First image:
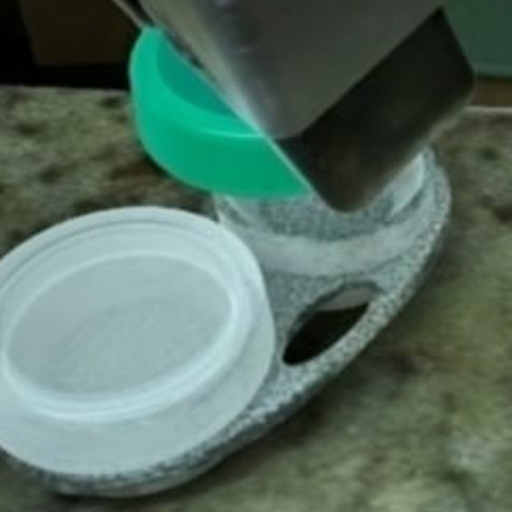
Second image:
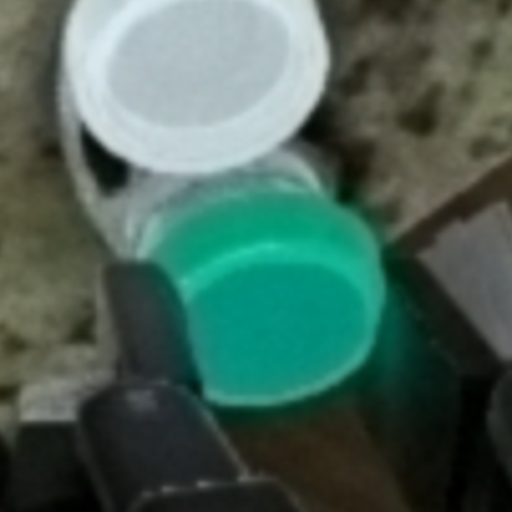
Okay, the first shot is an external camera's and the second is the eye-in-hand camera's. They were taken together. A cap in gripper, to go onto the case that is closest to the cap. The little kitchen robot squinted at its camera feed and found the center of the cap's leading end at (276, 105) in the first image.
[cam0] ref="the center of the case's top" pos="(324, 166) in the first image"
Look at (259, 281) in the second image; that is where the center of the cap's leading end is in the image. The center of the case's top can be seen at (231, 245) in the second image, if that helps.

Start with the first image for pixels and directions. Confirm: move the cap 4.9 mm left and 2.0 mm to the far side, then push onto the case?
Not yet. That move goes the wrong way. Tilt the cap's back end 3° to the far side, pivoting on its leading end. Shift the cap 4.9 mm right and 2.0 mm to the far side. Then push it straight on.
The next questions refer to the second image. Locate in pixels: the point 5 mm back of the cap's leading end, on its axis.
(265, 310)
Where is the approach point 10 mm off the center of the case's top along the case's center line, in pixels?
(245, 299)
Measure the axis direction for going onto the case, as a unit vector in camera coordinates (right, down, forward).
[-0.05, -0.68, 0.73]
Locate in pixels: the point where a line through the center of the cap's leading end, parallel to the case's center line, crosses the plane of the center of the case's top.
(242, 216)
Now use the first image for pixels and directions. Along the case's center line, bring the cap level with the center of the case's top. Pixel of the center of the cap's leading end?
(285, 180)
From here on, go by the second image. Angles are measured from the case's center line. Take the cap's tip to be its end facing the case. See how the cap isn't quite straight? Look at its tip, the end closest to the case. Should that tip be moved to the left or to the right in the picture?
Left
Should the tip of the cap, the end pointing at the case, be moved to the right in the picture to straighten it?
No
